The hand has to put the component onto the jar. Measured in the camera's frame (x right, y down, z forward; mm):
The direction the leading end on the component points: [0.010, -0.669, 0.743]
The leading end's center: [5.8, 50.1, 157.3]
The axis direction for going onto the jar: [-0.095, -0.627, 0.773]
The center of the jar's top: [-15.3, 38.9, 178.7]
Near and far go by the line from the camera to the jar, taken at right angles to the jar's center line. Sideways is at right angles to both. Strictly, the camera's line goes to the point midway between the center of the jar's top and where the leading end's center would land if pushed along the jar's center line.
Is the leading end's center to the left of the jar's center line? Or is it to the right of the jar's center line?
Right

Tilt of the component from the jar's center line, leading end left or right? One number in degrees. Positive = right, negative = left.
6

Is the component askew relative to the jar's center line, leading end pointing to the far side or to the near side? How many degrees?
Near side, 3°

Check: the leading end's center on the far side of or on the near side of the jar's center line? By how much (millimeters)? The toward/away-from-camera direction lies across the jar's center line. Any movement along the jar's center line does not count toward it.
Near side, 4 mm
